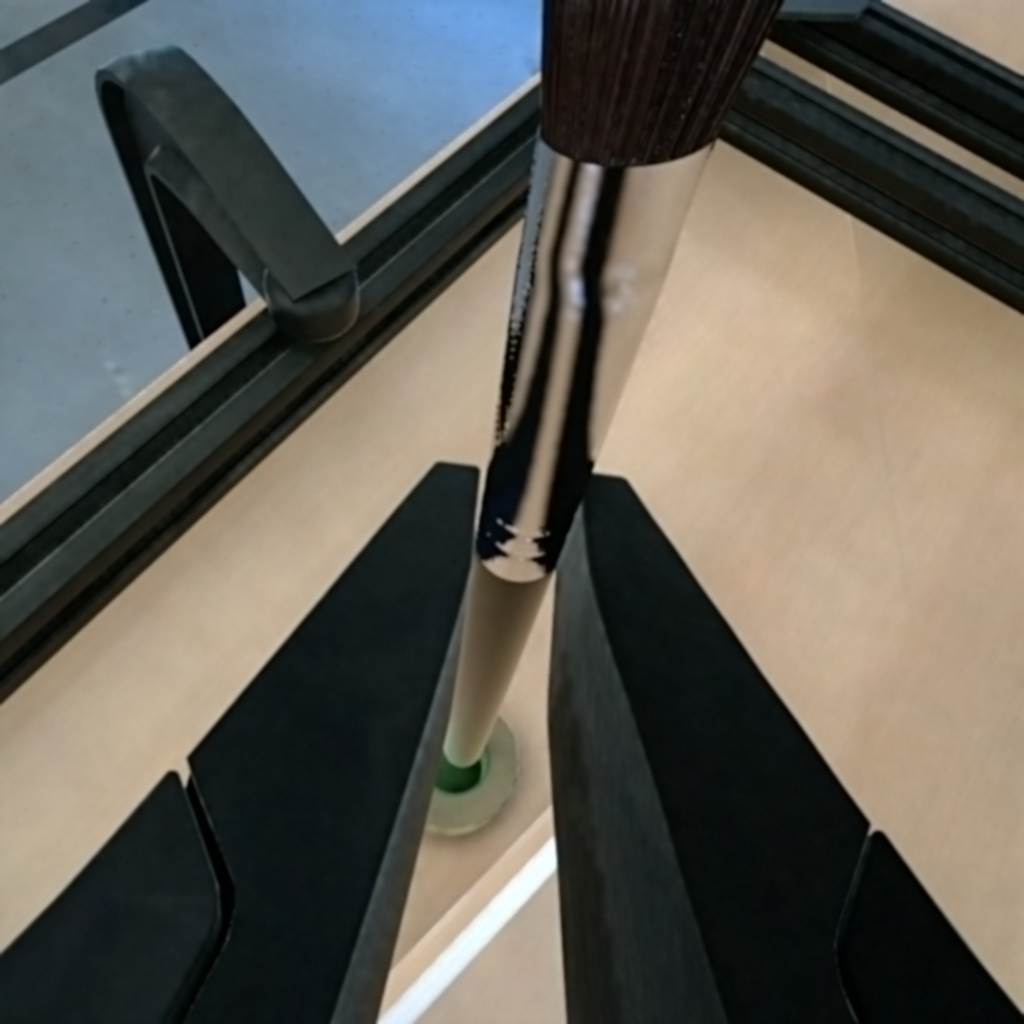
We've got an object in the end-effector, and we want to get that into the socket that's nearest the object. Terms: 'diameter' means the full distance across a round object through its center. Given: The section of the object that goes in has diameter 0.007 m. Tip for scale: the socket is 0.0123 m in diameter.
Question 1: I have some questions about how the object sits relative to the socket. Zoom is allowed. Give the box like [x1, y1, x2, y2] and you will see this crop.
[390, 680, 540, 830]
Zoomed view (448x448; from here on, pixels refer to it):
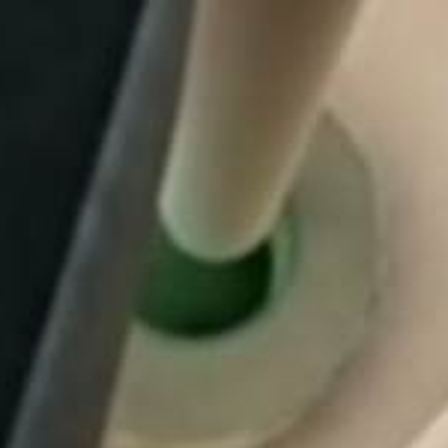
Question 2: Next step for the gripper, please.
It's lined up and straight, so push it straight in.
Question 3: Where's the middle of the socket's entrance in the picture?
(194, 240)
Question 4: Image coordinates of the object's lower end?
(216, 207)
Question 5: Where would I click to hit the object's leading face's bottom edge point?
(214, 264)
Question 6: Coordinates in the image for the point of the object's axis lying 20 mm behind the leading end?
(238, 126)
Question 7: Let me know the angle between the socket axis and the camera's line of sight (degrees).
10
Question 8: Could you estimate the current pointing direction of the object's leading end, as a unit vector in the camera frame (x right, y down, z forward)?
[-0.11, 0.47, 0.88]
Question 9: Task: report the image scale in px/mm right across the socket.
15.4
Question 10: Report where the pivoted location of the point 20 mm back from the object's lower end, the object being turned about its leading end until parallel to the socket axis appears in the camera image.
(241, 137)
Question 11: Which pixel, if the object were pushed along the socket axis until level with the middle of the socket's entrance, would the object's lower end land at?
(201, 248)
